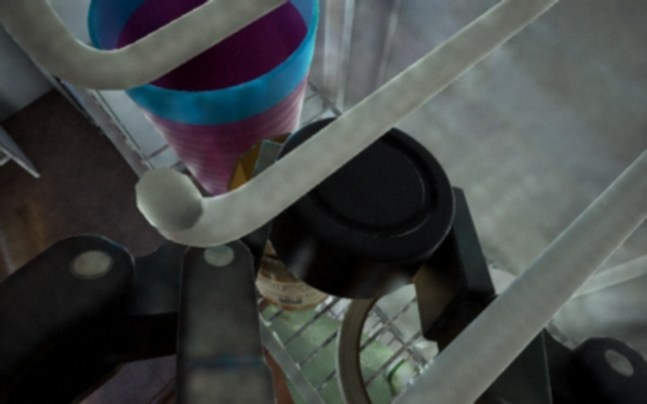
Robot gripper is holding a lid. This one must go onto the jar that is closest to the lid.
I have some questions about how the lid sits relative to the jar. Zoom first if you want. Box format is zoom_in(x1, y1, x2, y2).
zoom_in(210, 34, 580, 404)
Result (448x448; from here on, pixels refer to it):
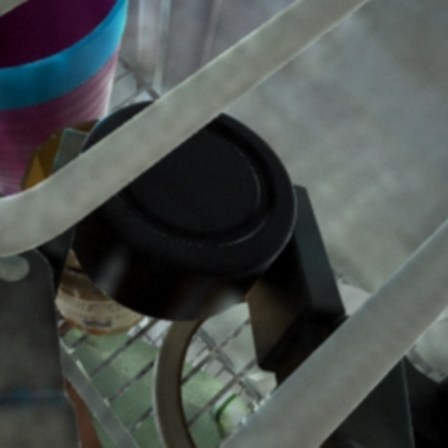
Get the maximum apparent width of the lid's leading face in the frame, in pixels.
198 px
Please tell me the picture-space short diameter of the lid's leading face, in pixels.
157 px
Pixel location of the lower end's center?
x=167, y=230
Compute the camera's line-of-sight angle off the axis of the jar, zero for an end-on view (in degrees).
26.5°
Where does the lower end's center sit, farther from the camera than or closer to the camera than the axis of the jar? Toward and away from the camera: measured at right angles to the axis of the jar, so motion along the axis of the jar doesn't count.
Closer
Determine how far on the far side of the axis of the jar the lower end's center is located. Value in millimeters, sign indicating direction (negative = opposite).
-16
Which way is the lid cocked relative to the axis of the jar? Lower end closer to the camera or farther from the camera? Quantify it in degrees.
Closer, 13.7°
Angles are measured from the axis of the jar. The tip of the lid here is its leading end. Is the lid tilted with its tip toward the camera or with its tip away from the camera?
It's tilted 13.7° with its tip toward the camera.
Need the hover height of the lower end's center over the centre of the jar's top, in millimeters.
10 mm
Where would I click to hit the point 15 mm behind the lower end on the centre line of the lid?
x=186, y=188
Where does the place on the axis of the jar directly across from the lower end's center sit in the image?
x=93, y=163
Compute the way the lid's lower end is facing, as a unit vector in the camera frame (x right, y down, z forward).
[-0.21, 0.59, 0.78]
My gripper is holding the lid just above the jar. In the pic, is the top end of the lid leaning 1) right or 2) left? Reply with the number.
1
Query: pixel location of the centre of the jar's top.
x=95, y=182
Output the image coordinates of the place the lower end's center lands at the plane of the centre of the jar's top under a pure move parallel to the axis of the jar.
x=163, y=245
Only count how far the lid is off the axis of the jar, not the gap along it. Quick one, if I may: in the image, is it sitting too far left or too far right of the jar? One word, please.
right
